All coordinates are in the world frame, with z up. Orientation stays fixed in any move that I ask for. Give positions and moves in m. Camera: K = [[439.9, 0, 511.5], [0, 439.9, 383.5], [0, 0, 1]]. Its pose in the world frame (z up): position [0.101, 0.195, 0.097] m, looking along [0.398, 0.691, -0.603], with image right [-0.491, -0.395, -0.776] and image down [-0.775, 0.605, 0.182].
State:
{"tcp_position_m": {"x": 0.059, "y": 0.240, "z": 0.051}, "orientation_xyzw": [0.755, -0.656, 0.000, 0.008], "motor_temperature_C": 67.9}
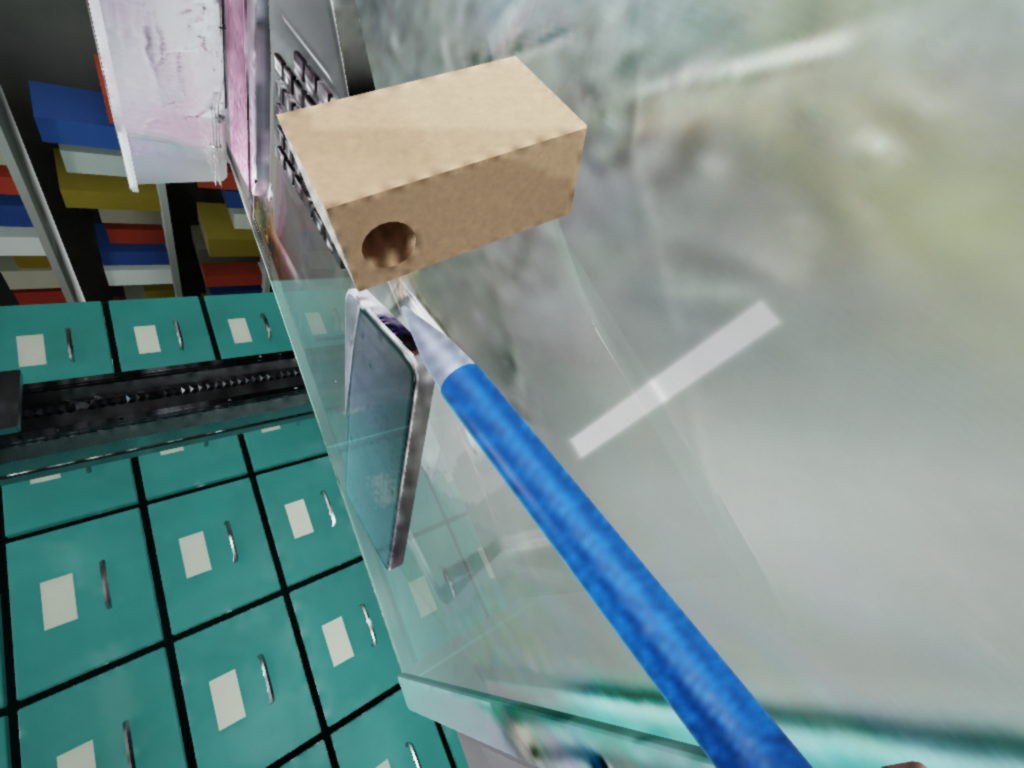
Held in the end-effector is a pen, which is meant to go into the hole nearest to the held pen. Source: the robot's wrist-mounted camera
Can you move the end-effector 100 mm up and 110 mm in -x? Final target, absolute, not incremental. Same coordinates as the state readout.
{"x": -0.051, "y": 0.240, "z": 0.151}

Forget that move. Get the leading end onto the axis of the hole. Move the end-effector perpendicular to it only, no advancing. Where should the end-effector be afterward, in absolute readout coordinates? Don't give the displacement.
{"x": 0.059, "y": 0.242, "z": 0.045}
